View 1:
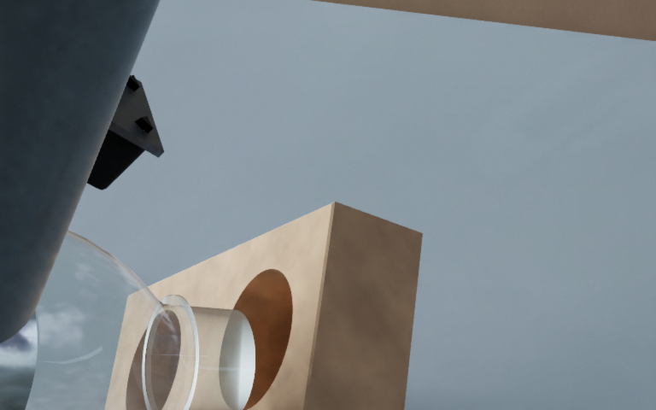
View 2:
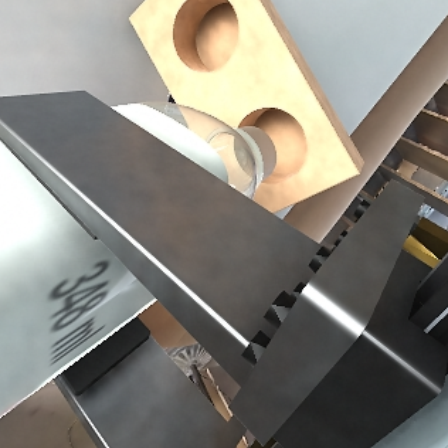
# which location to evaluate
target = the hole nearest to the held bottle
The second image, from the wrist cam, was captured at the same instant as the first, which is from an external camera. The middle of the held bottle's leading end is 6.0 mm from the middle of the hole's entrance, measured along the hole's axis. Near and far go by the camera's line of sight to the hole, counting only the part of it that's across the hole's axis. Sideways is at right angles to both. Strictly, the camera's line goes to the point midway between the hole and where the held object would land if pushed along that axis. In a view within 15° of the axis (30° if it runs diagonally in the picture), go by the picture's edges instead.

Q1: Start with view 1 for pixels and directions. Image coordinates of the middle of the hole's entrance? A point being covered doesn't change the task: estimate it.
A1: (254, 339)
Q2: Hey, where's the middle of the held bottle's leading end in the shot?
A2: (230, 363)
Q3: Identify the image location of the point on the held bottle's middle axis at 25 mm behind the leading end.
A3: (153, 360)
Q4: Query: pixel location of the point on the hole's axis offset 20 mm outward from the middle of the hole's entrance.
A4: (196, 322)
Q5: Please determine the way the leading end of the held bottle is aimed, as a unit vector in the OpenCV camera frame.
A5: [0.86, 0.11, 0.50]
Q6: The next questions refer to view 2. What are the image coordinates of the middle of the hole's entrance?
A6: (268, 146)
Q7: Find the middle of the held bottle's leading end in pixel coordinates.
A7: (251, 154)
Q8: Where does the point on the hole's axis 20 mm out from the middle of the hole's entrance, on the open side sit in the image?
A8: (256, 152)
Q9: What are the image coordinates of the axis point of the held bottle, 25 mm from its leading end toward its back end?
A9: (225, 165)
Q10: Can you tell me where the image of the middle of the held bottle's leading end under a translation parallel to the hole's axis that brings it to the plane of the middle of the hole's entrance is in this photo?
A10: (255, 152)
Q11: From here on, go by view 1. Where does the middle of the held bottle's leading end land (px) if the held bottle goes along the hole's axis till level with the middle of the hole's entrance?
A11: (248, 368)
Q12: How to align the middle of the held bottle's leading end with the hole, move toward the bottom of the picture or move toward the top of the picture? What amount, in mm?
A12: 9.1 mm up
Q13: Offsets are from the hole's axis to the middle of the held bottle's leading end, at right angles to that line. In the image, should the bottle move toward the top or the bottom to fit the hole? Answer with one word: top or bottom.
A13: top
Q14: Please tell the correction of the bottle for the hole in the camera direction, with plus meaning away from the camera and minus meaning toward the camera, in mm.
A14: +1.4 mm
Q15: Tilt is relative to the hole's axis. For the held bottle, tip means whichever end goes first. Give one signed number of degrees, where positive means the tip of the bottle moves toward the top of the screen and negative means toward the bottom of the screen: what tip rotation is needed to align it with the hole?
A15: -11
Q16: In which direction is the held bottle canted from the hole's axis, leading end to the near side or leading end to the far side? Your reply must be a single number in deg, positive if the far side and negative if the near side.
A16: 1
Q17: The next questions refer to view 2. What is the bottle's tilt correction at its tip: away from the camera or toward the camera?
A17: The tip needs 11° away from the camera.
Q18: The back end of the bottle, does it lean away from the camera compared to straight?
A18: Yes
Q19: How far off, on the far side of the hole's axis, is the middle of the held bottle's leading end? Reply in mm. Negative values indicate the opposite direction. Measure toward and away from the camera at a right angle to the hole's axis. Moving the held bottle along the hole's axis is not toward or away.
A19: 9.2
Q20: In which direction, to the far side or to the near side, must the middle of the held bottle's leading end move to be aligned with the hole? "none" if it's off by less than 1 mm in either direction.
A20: Near side
